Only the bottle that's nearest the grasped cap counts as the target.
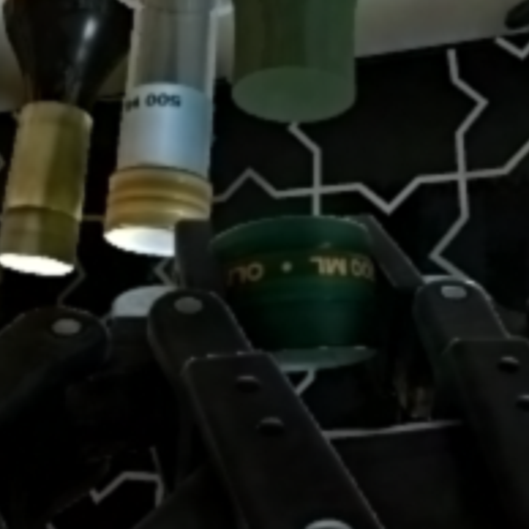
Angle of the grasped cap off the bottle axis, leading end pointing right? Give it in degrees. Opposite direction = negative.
-7

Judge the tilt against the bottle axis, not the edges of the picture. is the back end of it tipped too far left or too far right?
right
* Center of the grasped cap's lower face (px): (288, 239)
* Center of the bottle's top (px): (293, 96)
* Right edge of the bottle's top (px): (356, 97)
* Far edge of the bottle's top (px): (293, 122)
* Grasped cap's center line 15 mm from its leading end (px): (294, 317)
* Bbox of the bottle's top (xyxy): [231, 66, 356, 122]
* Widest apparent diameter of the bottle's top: 125 px
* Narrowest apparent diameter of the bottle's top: 56 px
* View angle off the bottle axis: 64°
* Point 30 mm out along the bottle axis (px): (289, 239)
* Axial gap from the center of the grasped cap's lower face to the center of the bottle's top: 3.00 cm
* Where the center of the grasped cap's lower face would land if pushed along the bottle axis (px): (292, 96)
